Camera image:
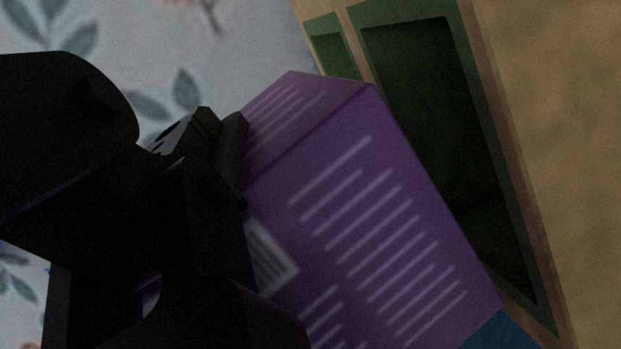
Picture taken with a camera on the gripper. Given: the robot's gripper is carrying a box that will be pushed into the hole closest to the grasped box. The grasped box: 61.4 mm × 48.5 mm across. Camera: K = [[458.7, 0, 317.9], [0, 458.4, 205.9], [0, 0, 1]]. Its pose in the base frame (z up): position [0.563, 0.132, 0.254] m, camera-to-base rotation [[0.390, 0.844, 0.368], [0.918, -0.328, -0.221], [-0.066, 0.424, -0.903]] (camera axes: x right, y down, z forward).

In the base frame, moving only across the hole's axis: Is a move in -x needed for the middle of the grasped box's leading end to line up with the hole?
Yes
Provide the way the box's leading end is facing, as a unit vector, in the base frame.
[-0.22, 0.90, -0.38]
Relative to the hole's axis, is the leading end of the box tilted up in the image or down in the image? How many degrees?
12° up
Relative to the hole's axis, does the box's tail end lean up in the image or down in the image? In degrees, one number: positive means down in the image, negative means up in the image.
12
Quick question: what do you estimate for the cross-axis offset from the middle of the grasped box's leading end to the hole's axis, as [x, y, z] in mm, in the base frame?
[-1.6, 1.1, 3.8]
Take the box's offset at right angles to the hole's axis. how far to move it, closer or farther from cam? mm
closer, 4.2 mm
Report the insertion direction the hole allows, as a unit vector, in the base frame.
[-0.03, 0.96, -0.28]
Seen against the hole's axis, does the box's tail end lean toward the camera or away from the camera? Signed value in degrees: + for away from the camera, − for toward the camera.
-2
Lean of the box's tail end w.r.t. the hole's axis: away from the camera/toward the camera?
Toward
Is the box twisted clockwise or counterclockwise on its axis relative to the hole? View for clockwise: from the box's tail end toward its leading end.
Clockwise
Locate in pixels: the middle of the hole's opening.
(439, 153)
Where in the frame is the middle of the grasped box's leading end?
(392, 178)
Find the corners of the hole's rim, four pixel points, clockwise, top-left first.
(359, 28), (445, 15), (539, 307), (436, 224)
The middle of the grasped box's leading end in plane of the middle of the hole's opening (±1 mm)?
No
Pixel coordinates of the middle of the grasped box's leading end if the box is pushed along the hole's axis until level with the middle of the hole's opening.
(434, 155)
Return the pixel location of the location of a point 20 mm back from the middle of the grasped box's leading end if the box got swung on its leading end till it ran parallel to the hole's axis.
(318, 216)
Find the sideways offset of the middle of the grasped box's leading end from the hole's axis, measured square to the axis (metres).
0.0042
